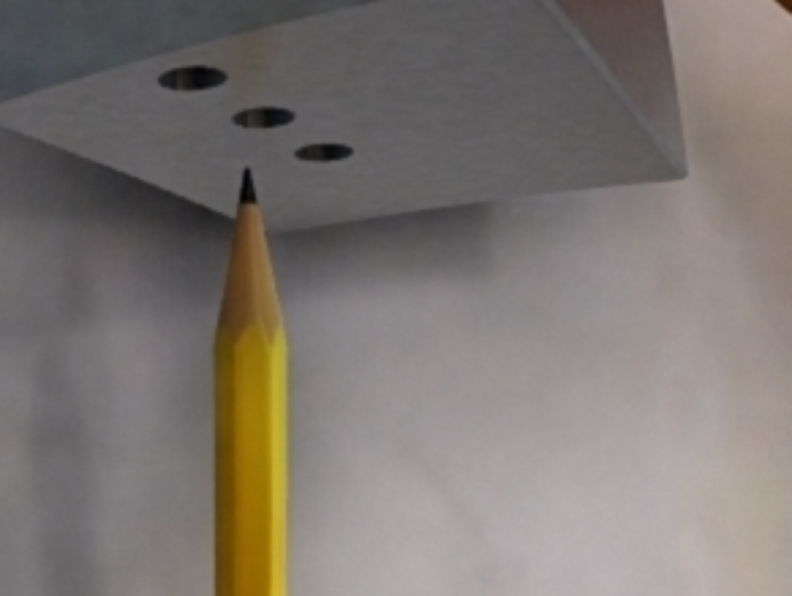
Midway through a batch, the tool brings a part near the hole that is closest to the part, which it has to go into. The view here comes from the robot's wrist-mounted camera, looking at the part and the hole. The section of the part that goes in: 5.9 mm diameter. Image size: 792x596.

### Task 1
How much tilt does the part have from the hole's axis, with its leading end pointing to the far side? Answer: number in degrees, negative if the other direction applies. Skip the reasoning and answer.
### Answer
-7

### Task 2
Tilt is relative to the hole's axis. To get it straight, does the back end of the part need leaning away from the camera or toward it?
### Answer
Toward the camera

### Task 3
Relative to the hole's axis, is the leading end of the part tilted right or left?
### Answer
right

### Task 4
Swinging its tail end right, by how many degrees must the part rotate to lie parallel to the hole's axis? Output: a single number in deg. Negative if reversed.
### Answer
4

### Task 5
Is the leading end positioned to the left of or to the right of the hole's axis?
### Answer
left

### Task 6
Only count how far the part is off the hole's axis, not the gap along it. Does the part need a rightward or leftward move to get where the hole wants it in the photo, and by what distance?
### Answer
Rightward, 2 mm

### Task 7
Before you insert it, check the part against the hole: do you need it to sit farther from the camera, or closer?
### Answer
Closer

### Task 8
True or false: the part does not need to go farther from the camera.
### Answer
True
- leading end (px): (247, 166)
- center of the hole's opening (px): (263, 118)
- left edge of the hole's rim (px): (231, 119)
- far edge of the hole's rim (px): (264, 128)
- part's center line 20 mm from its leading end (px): (249, 345)
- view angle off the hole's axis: 70 degrees
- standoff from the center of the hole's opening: 5 mm
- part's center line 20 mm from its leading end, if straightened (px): (261, 342)
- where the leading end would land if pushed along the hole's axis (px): (243, 127)
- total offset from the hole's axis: 4 mm
